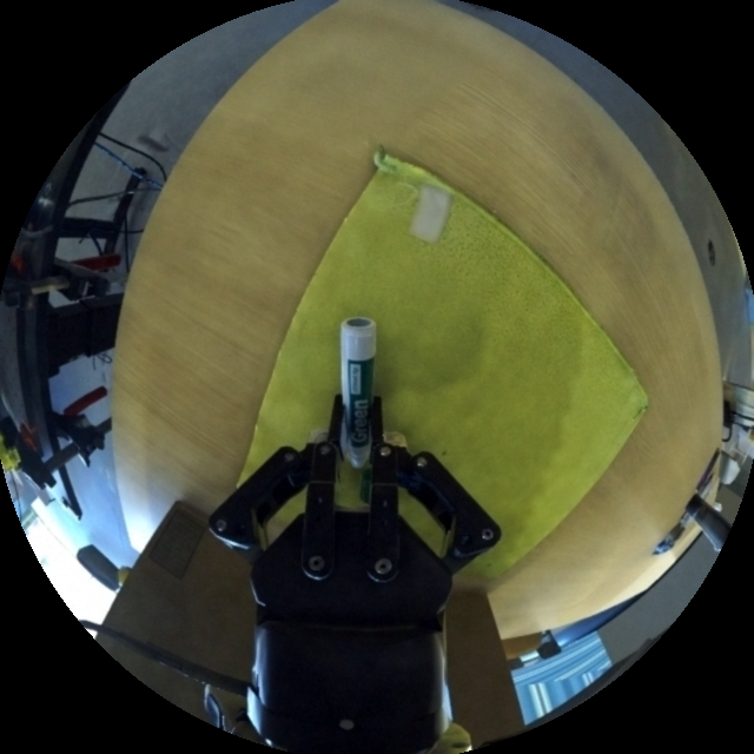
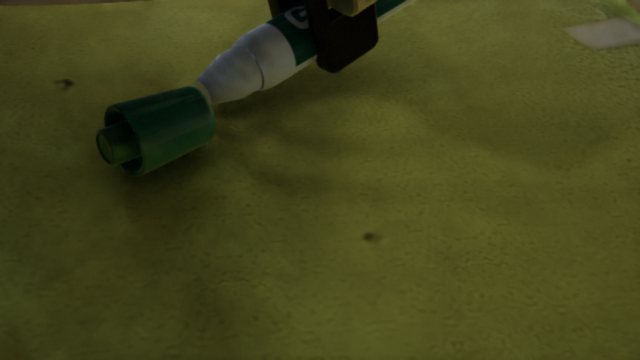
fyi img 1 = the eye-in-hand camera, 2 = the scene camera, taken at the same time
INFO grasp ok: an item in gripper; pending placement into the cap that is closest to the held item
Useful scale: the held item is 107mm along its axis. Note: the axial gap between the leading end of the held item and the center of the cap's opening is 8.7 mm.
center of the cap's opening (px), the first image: (371, 474)
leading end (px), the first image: (358, 464)
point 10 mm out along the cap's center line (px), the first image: (372, 464)
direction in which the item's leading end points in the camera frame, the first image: [-0.04, 0.85, 0.53]
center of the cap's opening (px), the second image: (198, 114)
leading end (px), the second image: (202, 93)
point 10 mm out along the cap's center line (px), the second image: (228, 103)
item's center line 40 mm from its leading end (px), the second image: (306, 33)
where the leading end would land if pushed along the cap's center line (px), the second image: (177, 101)
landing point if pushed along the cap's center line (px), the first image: (358, 473)

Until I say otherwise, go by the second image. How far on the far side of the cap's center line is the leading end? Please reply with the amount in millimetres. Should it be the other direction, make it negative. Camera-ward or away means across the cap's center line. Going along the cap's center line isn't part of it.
+9

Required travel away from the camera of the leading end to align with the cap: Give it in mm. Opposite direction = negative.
-9

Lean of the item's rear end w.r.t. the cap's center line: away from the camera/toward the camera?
toward

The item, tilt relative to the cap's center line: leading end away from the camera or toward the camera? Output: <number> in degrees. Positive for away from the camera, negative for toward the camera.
+8.4

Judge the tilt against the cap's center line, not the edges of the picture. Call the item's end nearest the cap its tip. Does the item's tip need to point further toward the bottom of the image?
No

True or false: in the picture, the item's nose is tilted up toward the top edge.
False
